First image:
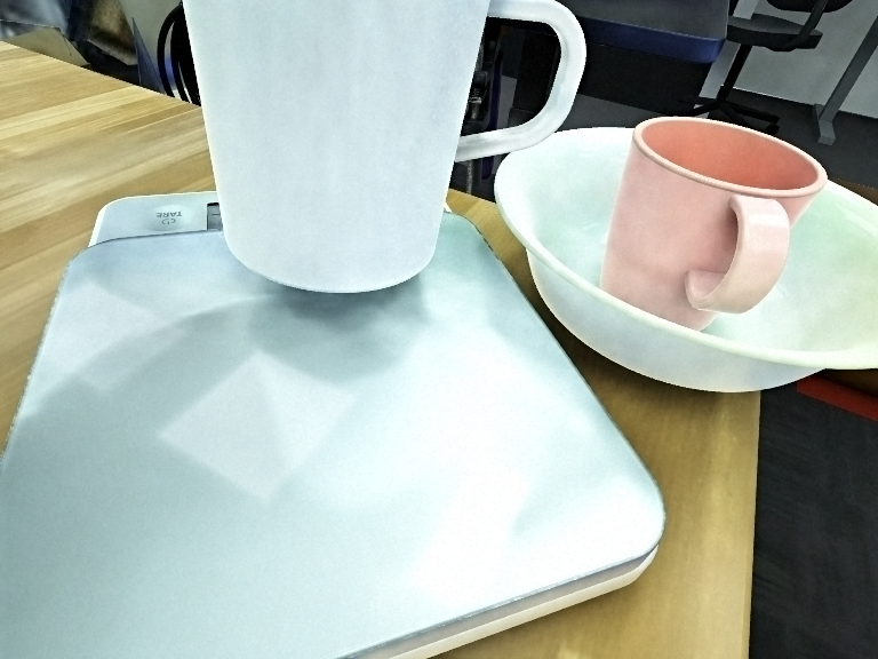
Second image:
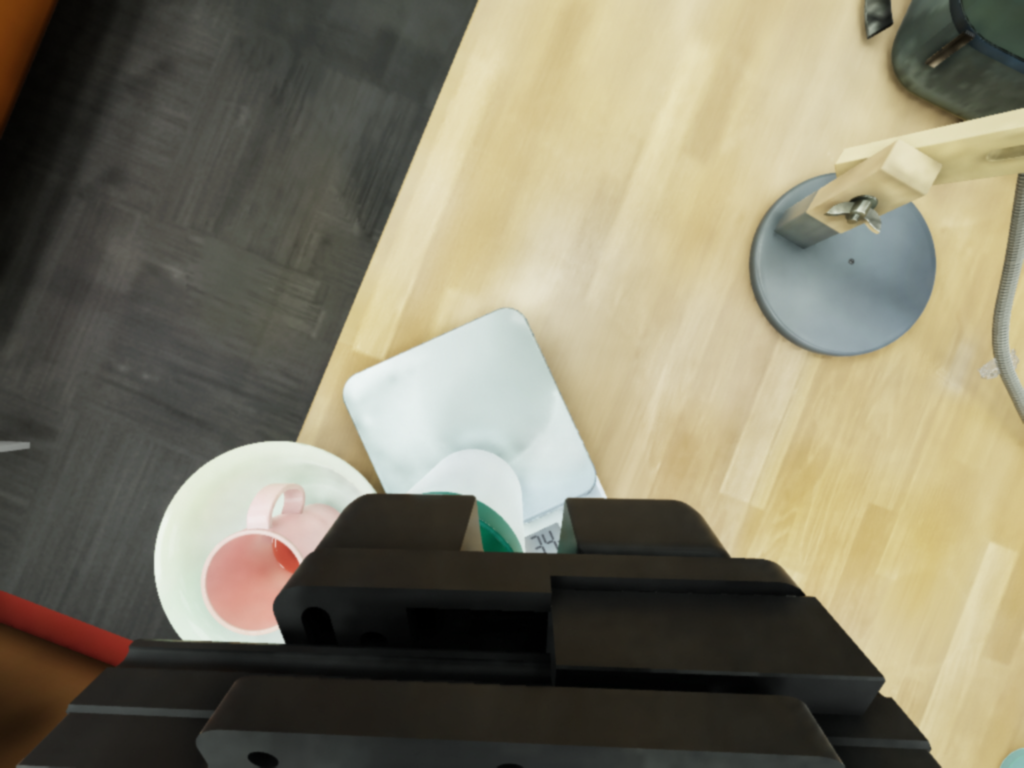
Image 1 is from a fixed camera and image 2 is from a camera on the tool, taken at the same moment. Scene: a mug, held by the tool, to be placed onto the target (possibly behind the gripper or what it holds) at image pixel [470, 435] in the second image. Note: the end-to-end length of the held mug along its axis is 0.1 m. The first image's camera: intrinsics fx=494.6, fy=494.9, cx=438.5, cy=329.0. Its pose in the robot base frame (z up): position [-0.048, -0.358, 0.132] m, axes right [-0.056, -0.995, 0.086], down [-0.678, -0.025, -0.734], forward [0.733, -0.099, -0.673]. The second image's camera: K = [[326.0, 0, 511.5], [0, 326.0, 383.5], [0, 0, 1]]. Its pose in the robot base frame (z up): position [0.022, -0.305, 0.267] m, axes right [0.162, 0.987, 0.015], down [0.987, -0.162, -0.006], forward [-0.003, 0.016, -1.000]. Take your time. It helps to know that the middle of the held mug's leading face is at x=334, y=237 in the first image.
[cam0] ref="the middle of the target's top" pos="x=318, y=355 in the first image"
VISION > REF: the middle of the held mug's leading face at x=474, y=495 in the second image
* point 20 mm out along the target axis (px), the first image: x=312, y=302
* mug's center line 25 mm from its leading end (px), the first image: x=336, y=161
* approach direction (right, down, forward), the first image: [-0.09, 0.73, 0.67]
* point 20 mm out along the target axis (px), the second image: x=466, y=440
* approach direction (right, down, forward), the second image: [-0.02, 0.01, 1.00]
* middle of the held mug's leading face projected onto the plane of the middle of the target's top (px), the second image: x=476, y=488
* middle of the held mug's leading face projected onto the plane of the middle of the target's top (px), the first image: x=337, y=276
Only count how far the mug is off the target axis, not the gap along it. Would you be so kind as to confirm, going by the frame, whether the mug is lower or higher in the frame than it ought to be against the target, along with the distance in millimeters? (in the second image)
Lower, 38 mm
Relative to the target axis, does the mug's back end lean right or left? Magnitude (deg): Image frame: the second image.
4° left
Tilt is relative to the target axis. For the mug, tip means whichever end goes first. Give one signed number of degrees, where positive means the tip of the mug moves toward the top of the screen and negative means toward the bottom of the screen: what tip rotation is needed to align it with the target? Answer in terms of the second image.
-4
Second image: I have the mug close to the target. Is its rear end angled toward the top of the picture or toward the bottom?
Bottom
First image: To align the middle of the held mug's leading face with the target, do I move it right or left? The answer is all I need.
left
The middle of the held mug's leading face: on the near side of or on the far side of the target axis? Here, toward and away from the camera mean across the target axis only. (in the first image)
far side
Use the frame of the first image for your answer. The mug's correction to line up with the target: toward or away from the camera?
Toward
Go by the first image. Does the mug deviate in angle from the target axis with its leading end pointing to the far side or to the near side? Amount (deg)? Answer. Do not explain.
3° to the near side
